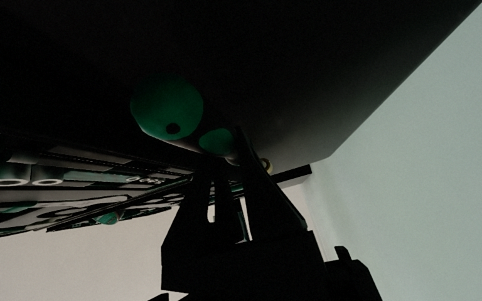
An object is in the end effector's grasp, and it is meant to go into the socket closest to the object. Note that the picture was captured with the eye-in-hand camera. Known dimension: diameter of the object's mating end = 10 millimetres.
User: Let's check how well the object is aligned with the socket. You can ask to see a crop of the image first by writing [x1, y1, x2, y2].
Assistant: [220, 120, 320, 220]
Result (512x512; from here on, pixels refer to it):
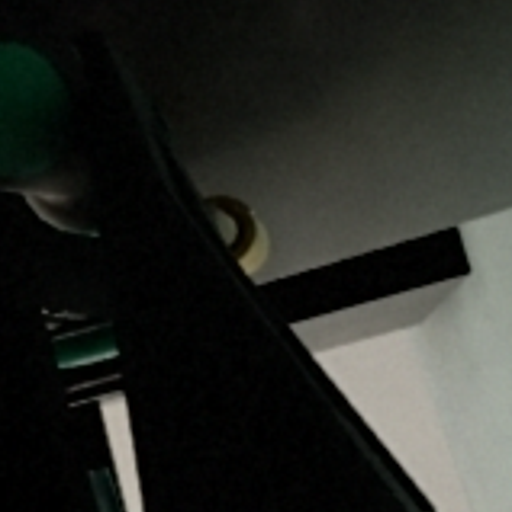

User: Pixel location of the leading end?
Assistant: (219, 231)

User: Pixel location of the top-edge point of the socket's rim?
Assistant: (218, 209)

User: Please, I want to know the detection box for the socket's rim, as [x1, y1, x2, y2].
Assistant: [198, 209, 240, 251]

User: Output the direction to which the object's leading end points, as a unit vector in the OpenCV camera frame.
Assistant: [0.32, 0.20, 0.93]

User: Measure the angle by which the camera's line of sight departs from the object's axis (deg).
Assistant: 13°

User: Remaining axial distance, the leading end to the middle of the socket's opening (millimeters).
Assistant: Unclear when looking along the axis: about 0 to 25 mm. A look from the side would help.

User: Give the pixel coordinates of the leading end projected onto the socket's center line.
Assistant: (215, 227)

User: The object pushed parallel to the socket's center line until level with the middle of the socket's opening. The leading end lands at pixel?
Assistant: (223, 234)

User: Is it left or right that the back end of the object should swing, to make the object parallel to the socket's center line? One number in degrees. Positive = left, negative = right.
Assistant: -2

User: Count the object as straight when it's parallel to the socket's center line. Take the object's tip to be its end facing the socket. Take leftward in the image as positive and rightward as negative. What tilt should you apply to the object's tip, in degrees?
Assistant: 2°

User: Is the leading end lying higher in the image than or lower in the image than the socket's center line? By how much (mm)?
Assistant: Lower, 1 mm

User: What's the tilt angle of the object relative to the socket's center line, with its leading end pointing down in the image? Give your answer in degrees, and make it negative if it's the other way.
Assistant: -1
